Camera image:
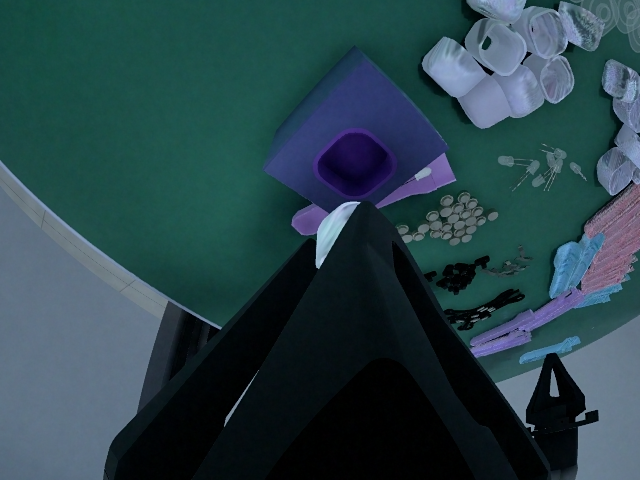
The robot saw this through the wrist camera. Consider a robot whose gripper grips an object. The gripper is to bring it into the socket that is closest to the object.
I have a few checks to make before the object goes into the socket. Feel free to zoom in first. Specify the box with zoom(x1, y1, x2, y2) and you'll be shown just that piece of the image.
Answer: zoom(270, 120, 480, 330)
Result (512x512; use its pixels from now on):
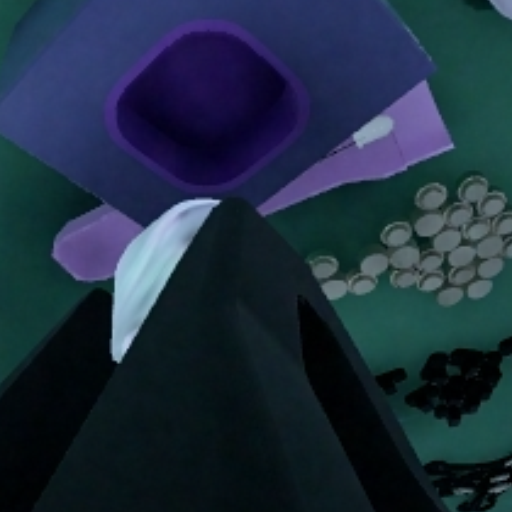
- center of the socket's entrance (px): (208, 113)
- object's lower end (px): (199, 250)
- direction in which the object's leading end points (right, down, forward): [0.01, -0.73, 0.68]
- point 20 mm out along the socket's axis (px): (221, 202)
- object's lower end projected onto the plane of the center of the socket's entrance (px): (192, 171)
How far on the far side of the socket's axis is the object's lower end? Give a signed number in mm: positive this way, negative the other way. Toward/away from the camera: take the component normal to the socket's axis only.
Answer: +9.9
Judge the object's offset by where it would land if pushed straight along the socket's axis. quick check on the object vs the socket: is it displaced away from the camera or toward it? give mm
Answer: away from the camera, 9.9 mm
